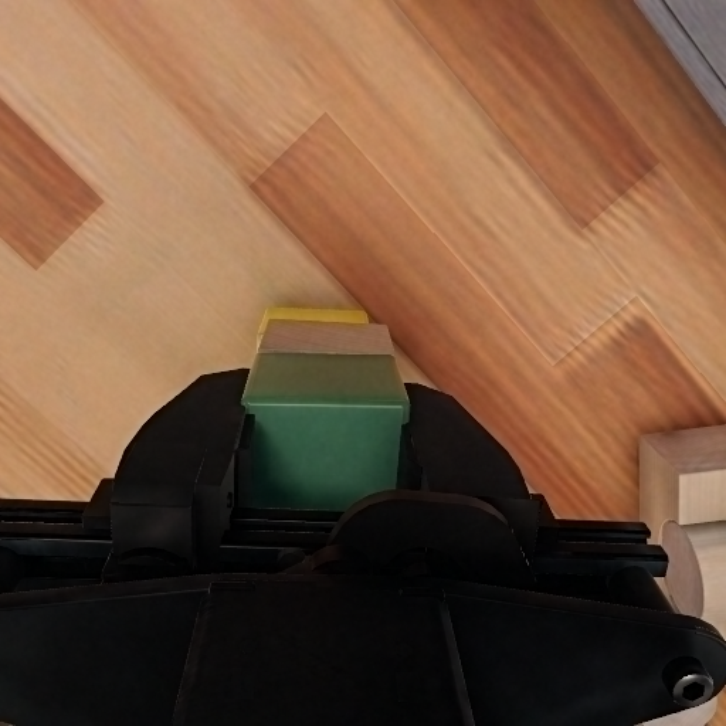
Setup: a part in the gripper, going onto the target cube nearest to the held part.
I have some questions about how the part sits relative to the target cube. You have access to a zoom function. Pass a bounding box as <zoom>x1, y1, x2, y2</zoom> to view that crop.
<zoom>220, 280, 460, 520</zoom>
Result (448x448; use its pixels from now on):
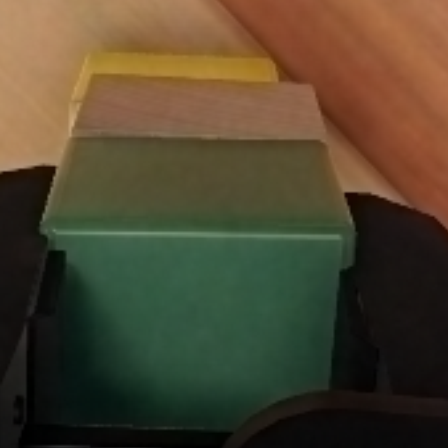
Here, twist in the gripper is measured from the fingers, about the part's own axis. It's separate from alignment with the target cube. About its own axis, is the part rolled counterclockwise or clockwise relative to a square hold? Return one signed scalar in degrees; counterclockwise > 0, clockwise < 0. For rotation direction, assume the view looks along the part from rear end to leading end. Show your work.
Across its leading end, its midline runs from (65, 258) to (324, 261)
Square in the fingers, that would run from (65, 253) to (324, 265)
So it's rolled about 2° counterclockwise
Answer: 2
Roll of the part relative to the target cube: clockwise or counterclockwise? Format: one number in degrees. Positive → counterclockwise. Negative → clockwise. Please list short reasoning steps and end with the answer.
Across its leading end, its midline runs from (65, 258) to (324, 261)
Matched to the target cube, that would run from (65, 254) to (324, 265)
So it's rolled about 2° counterclockwise
Answer: 2
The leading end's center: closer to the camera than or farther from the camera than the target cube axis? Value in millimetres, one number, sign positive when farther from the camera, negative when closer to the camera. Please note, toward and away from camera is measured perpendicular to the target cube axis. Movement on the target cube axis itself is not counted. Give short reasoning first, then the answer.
Leading end at (195, 259), target cube at (194, 254)
Gap along the axis ≈ 8.2 mm
Pushed straight on, it lands at (196, 234)
Its miss has a component of 19.9 px closer to the camera
Scale that way ≈ 8.01 px/mm
Offset = 19.9 / 8.01 = 2.5 mm
Answer: -2.5
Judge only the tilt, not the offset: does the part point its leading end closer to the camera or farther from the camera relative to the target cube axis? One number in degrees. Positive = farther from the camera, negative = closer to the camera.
-1
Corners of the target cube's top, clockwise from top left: (69, 129), (331, 143), (313, 373), (63, 362)
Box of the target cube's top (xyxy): [63, 129, 331, 373]
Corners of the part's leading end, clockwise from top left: (64, 132), (330, 137), (319, 379), (66, 377)
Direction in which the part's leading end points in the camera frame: [-0.05, -0.30, 0.95]
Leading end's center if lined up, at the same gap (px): (194, 280)
